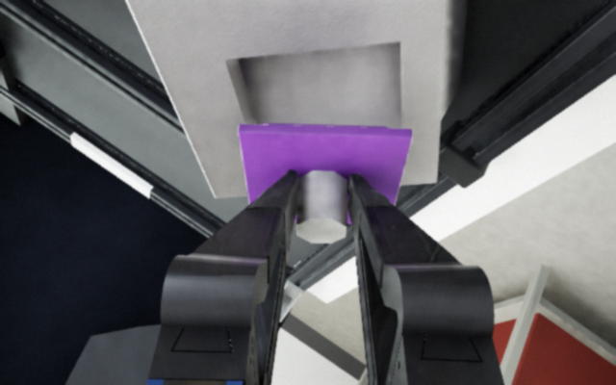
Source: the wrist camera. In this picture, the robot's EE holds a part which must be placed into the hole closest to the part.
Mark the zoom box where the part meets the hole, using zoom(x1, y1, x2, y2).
zoom(110, 0, 450, 340)
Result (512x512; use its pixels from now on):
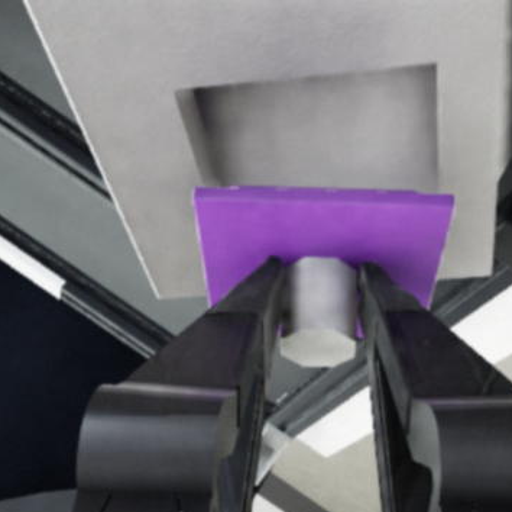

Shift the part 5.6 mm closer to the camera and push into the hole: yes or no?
No. Tilt the part's back end 5.1 deg closer to the camera, pivoting on its leading end. Roll it 8.8 deg counterclockwise, as seen from its back end. Then make that move, and push it straight in.

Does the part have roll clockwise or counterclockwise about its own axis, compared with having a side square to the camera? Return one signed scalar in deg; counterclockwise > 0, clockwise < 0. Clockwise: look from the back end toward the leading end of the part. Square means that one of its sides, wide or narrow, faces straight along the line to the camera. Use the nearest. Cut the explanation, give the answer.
-1.0

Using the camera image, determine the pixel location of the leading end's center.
(320, 242)

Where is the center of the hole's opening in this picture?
(320, 175)

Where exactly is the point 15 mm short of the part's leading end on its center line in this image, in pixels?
(319, 297)

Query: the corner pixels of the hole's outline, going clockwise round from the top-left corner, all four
(172, 89), (441, 61), (443, 246), (228, 262)

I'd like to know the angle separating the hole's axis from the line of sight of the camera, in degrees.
43.1

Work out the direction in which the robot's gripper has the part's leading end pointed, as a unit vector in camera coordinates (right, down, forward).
[0.03, -0.83, 0.55]

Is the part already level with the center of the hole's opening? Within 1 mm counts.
no

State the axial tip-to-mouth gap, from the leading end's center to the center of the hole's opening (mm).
16.2

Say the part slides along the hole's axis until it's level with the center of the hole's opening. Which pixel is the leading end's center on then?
(321, 192)

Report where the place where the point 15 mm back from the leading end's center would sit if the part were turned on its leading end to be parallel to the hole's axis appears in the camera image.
(319, 293)
